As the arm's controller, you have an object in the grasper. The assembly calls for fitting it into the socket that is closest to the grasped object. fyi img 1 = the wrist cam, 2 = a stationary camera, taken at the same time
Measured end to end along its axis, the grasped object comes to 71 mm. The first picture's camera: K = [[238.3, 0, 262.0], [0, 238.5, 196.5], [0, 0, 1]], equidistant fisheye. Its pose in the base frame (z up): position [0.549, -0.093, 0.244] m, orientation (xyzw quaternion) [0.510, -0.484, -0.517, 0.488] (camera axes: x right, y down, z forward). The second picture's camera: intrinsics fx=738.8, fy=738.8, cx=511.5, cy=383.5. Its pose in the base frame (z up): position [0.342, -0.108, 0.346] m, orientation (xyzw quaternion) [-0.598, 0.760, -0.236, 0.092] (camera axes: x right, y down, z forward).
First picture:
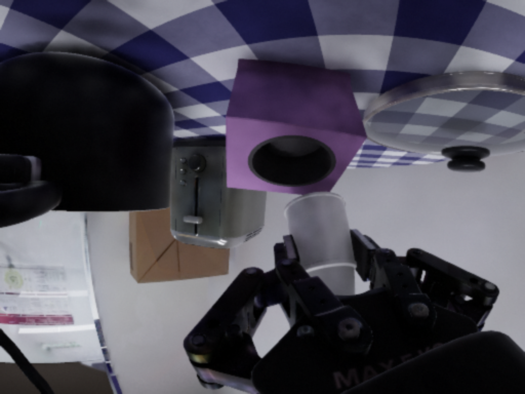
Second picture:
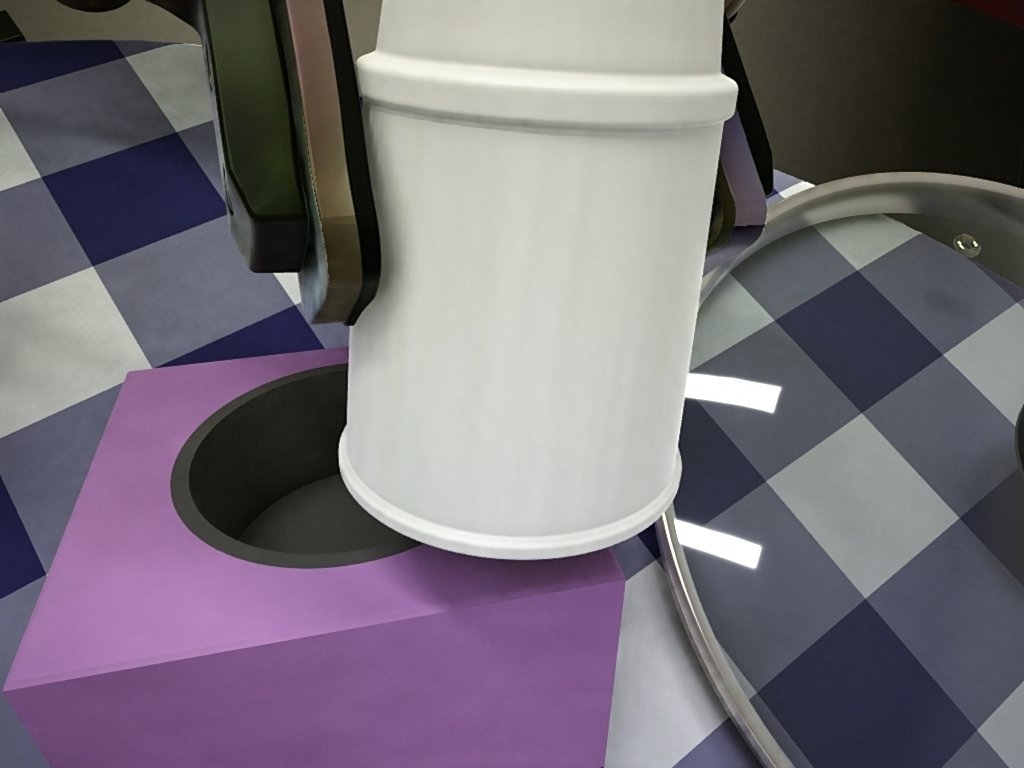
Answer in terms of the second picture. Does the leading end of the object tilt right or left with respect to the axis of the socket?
Left
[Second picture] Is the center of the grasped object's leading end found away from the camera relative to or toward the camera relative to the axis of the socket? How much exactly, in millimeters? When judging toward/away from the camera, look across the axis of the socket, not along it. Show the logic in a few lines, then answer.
The second picture: leading end at (511, 452), socket at (346, 446)
The first picture: leading end at (314, 208), socket at (292, 164)
Let g be the gap along the axis, d the offset away from the second picture's camera, and s the offset to the right in the second picture
s ≈ 24.9 mm
In the second picture it looks -4.8 mm out along the axis: 0.79 g + 0.6 d - 0.07 s = -4.8
In the first picture it looks 32.3 mm out along the axis: 0.8 g - 0.57 d + 0.17 s = 32.3
Solving: g = 16.2 mm, d = -26.5 mm
=> 26.5 mm toward
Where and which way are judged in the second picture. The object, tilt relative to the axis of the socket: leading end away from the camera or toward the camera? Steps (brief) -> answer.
If it were straight, the object would be seen about 51° from end-on
It's seen about 57° from end-on
Its tail end leans 57 - 51 = 6° away from the camera, so its leading end points toward the camera
=> Toward
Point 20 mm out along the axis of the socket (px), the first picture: (292, 191)
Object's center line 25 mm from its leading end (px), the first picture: (320, 239)
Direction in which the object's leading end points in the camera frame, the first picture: [-0.05, -0.83, 0.55]
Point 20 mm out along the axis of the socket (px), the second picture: (330, 347)
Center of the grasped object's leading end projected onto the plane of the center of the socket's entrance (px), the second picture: (511, 537)
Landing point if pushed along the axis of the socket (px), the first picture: (313, 189)
